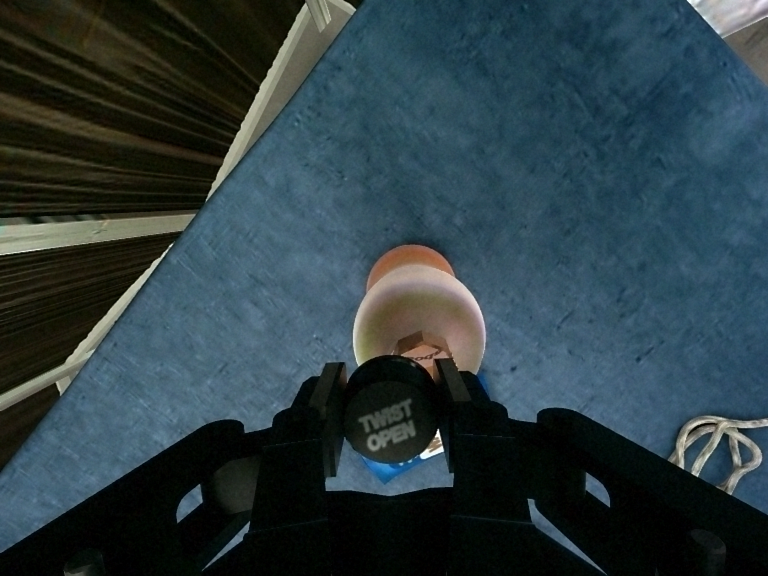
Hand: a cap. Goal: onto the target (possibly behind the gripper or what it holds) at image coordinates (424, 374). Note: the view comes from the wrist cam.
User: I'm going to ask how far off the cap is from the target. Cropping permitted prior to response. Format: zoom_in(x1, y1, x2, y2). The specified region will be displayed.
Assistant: zoom_in(290, 300, 510, 520)
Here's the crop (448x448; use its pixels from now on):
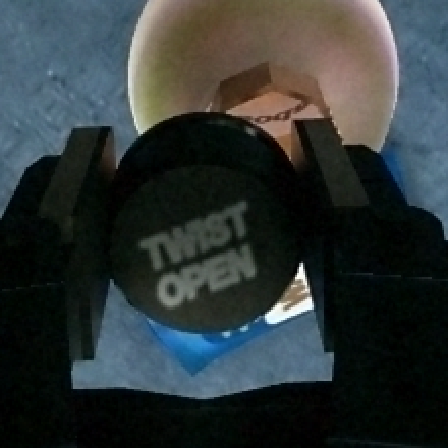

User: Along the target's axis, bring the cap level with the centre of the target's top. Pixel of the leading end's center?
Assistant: [205, 163]

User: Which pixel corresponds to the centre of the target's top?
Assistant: [274, 151]

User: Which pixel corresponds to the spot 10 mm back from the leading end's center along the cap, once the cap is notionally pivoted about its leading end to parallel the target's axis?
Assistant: [205, 227]

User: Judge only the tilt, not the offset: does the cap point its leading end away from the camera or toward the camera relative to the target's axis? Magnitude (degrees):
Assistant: toward, 1.3°

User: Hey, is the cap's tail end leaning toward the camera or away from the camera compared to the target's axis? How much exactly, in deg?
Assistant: away, 1.3°

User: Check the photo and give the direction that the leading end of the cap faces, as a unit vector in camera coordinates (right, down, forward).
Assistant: [0.01, -0.22, 0.97]

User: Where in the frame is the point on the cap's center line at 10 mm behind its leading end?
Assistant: [205, 228]

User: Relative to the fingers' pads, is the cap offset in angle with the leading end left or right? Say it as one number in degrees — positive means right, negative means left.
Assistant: 0.1

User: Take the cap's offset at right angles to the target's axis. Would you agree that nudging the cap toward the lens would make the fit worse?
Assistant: No

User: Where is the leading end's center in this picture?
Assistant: [205, 199]

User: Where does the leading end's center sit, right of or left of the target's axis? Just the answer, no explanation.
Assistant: left

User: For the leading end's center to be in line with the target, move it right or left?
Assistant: right
